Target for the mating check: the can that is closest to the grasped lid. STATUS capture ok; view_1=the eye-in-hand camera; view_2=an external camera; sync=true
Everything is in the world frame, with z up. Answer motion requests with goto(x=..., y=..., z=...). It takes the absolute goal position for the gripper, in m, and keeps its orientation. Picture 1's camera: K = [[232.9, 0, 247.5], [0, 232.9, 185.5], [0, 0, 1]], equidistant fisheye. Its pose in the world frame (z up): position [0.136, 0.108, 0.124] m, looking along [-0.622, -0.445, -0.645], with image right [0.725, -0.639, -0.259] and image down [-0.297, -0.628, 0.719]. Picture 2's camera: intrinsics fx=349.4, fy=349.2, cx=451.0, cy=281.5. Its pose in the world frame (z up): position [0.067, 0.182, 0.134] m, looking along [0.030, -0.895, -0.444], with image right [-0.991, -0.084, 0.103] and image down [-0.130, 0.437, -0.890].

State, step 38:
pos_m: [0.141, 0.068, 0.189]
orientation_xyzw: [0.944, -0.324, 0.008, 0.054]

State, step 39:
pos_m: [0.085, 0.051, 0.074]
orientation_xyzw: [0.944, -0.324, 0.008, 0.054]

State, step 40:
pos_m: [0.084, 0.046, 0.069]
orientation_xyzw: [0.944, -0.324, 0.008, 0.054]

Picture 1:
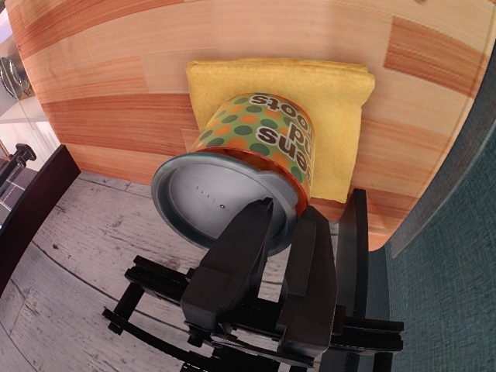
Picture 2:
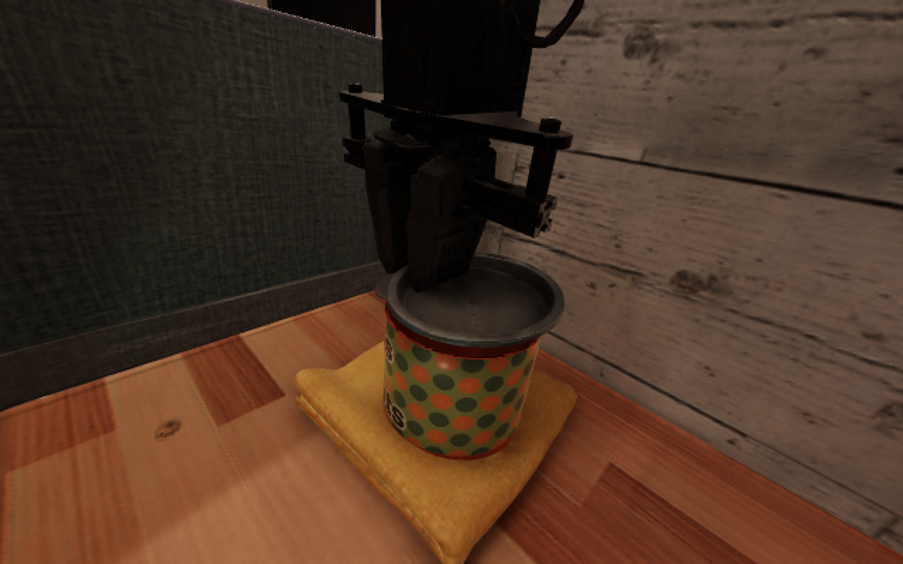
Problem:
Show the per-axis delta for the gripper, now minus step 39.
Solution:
[-0.001, -0.005, -0.005]

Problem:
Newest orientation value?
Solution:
[0.944, -0.324, 0.008, 0.054]

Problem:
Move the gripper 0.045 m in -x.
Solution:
goto(x=0.039, y=0.046, z=0.069)
